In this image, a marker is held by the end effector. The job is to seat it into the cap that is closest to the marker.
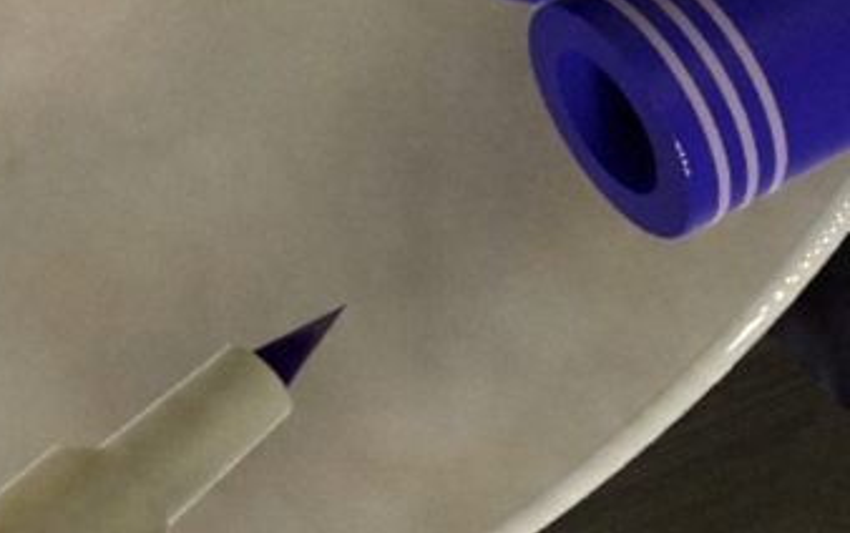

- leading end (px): [347, 303]
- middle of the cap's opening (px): [605, 122]
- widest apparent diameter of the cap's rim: 166 px
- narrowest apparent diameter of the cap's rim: 60 px
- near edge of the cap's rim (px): [633, 107]
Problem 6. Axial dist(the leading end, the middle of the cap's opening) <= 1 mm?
no
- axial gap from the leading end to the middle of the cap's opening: 22.7 mm
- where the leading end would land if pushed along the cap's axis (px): [671, 134]
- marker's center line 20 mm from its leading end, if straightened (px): [66, 450]
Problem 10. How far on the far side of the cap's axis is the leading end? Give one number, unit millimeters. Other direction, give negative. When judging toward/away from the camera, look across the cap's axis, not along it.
-8.7
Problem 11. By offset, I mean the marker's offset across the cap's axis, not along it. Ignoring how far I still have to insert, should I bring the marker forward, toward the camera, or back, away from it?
I should bring it back.
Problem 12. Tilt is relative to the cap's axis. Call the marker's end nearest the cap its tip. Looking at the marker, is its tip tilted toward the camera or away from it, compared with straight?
away
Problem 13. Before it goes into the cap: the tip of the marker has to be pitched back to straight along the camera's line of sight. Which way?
Toward the lens
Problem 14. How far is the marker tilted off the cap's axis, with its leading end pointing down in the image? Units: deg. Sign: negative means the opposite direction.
-11.7
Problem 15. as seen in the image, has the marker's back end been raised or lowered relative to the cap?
it's been lowered.
